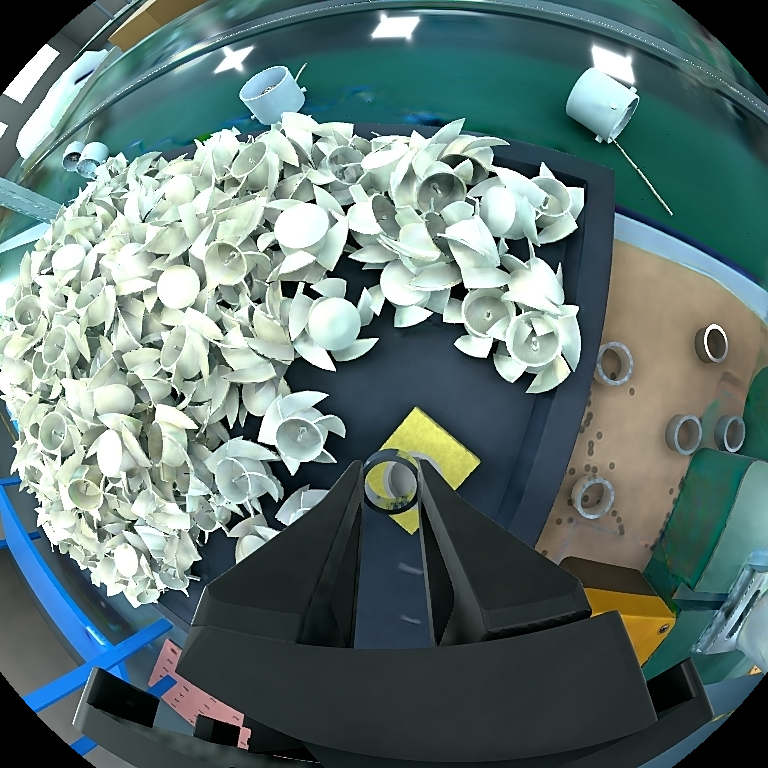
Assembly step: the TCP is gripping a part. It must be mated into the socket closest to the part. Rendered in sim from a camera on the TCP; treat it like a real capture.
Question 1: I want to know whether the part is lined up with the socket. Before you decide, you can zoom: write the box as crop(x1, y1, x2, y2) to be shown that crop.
crop(300, 370, 480, 550)
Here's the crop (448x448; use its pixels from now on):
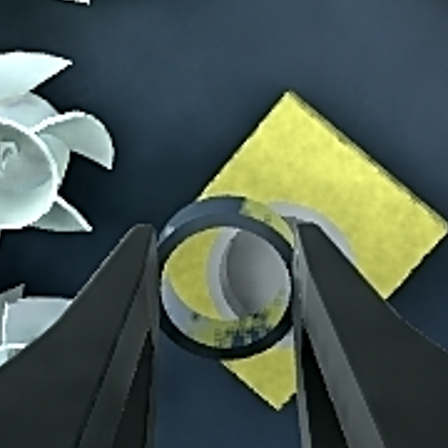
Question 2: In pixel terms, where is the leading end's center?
(226, 265)
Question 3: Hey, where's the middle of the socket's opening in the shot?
(281, 276)
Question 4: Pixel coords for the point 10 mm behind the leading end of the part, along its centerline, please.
(225, 286)
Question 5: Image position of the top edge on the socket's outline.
(281, 215)
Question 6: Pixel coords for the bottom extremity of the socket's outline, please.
(280, 335)
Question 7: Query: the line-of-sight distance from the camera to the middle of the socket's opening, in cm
16.7 cm
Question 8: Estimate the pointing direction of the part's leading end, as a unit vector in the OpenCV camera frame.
[0.04, -0.04, 1.00]
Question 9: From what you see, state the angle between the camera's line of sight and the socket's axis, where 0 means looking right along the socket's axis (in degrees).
16.6 degrees
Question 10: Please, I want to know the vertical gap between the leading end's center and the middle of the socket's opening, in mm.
33.3 mm
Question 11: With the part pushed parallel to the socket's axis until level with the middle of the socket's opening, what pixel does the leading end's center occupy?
(260, 226)
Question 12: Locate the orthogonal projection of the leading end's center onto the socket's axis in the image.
(252, 327)
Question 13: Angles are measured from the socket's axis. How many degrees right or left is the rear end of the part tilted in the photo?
10.3° right.
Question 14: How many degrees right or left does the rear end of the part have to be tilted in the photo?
10.3° left.
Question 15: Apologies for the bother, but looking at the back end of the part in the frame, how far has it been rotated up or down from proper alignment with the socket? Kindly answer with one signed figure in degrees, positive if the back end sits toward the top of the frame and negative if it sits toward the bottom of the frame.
-4.2°
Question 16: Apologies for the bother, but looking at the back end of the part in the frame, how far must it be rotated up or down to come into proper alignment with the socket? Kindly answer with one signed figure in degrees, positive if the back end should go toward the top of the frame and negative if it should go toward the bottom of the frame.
+4.2°
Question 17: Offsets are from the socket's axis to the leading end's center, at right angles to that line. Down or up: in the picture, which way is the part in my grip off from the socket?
up
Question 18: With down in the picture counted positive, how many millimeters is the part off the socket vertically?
-10.3 mm
